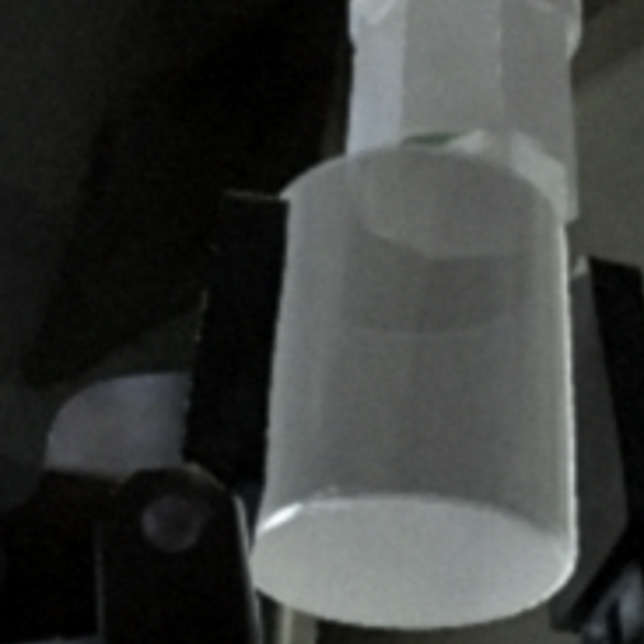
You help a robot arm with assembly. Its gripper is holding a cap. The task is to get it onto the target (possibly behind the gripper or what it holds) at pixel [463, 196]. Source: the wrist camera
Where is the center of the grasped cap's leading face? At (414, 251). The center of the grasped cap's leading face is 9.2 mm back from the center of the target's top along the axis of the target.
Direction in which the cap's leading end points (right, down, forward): [0.02, -0.79, 0.61]
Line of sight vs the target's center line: 54.0°
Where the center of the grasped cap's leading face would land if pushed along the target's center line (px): (416, 189)

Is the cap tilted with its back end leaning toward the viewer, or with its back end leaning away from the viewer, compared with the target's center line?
Toward

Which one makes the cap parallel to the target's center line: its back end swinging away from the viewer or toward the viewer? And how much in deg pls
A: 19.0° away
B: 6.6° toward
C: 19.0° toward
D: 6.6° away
D

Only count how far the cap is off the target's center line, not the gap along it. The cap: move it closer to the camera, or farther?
Farther

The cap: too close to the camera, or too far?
Too close

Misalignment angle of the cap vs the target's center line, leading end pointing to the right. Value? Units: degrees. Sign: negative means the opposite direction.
-0.7

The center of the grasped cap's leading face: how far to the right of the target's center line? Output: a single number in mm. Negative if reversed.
-5.9

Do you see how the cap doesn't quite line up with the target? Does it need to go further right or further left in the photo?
It needs to go further right.
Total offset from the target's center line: 6.0 mm
